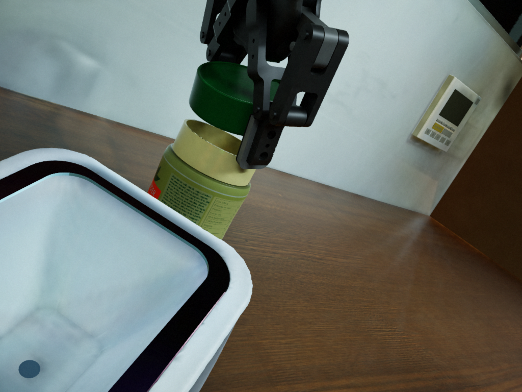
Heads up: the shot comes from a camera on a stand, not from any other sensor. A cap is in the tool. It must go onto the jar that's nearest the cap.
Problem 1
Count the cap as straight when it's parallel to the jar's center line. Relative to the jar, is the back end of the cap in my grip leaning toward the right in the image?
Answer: No

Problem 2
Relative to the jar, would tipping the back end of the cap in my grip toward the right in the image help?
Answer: Yes

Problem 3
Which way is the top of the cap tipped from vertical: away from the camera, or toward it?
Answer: toward

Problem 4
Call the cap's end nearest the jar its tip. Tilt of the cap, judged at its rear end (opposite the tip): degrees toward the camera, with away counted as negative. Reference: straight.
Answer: 16°
